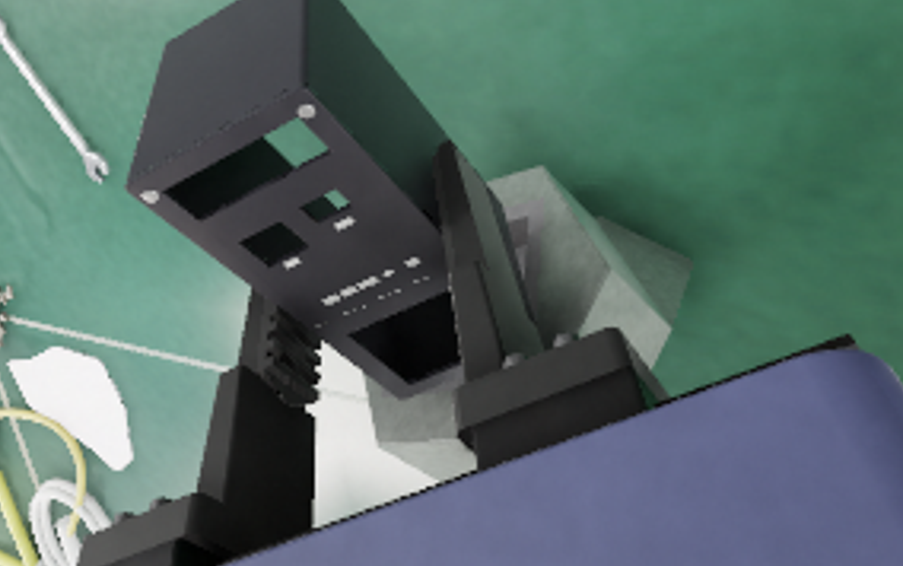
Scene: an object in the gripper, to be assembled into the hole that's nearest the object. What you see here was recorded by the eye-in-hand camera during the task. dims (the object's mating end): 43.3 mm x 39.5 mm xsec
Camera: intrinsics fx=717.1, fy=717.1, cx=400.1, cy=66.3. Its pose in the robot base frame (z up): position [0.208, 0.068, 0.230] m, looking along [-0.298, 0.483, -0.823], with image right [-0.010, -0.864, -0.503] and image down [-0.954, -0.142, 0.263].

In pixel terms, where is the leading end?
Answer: (455, 297)
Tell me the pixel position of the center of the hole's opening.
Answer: (464, 295)
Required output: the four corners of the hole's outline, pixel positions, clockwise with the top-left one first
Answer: (423, 242), (529, 215), (516, 364), (396, 378)
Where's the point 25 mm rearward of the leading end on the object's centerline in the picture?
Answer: (408, 250)
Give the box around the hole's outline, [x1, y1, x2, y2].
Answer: [396, 215, 529, 378]
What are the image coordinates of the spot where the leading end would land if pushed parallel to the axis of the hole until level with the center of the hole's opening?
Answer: (496, 330)
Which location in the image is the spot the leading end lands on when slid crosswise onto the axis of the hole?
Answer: (424, 264)
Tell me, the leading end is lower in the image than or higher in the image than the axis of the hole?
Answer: lower
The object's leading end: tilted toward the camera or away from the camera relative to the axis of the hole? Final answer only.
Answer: away
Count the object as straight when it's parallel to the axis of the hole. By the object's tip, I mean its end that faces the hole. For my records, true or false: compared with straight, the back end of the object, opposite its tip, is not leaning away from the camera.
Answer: True
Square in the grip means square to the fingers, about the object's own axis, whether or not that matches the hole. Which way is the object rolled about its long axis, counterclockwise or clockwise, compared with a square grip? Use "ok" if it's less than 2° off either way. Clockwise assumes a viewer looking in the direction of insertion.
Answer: ok
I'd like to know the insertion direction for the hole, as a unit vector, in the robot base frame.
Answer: [-0.74, -0.40, -0.54]
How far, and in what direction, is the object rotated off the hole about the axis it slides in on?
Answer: 19 degrees counterclockwise
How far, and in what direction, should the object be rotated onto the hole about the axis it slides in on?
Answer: 19 degrees clockwise
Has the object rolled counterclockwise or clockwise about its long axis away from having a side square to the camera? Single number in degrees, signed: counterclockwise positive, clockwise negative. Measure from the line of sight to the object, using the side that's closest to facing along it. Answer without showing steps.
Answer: -29
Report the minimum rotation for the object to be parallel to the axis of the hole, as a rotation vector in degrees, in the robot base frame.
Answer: [-4, -2, 7]
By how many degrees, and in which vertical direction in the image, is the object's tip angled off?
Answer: 5° down
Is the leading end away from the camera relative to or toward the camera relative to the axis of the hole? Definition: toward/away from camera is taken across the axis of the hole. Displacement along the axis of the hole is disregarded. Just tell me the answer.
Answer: toward
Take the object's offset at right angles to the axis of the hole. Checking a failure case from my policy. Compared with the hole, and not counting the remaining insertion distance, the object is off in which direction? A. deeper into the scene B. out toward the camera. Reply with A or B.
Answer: B
